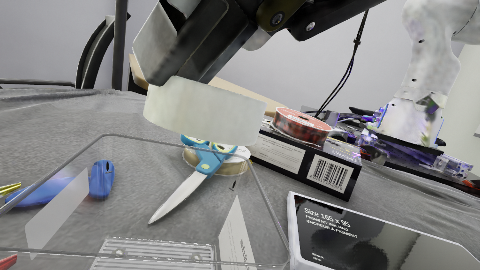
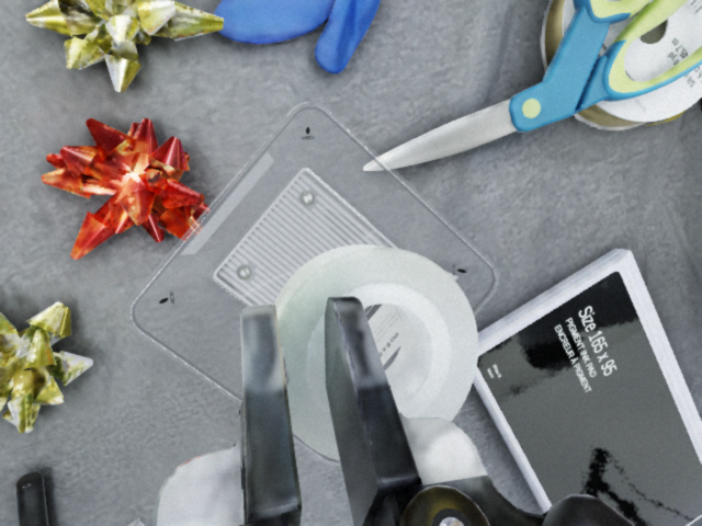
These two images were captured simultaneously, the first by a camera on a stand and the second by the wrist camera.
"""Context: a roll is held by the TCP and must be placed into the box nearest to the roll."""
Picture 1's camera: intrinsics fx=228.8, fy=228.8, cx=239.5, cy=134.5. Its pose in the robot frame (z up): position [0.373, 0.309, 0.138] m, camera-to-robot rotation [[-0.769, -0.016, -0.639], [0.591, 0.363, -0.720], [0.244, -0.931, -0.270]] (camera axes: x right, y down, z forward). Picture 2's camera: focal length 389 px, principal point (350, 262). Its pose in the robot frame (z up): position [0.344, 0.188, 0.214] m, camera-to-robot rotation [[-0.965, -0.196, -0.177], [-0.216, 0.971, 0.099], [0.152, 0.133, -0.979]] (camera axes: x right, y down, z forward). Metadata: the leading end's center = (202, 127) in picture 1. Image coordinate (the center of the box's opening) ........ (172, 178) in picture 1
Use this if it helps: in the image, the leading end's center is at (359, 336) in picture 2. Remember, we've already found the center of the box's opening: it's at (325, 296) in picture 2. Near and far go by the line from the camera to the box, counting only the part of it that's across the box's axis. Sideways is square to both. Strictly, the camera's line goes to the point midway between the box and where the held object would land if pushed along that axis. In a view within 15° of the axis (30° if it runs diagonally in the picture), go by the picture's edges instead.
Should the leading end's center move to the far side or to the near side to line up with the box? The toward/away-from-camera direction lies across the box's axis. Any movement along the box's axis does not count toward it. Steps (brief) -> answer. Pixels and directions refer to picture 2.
Picture 2: leading end at (359, 336), box at (325, 296)
Picture 1: leading end at (202, 127), box at (172, 178)
Let g be the gap along the axis, d the offset away from picture 2's camera, and s the offset to the right in picture 2
s ≈ 4.2 mm
In picture 2 it looks 14.4 mm out along the axis: 0.24 g + 0.97 d - 0.06 s = 14.4
In picture 1 it looks 25.4 mm out along the axis: 0.87 g - 0.22 d + 0.44 s = 25.4
Solving: g = 29.1 mm, d = 7.9 mm
So: near side
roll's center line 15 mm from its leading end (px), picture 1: (209, 96)
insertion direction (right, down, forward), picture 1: [-0.24, 0.93, 0.27]
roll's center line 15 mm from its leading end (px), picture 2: (375, 352)
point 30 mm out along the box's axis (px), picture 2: (335, 319)
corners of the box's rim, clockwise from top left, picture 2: (309, 97), (502, 278), (340, 469), (123, 317)
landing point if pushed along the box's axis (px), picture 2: (345, 311)
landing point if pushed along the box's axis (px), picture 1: (190, 180)
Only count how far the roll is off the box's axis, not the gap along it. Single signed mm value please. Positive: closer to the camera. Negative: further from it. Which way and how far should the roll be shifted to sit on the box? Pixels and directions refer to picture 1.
0.6
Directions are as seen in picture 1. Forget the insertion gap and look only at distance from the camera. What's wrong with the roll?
Too far from the camera.
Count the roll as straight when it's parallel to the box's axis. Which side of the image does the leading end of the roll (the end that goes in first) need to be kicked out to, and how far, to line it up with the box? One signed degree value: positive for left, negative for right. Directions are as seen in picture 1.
-3°
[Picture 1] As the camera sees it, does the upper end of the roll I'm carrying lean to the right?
Yes
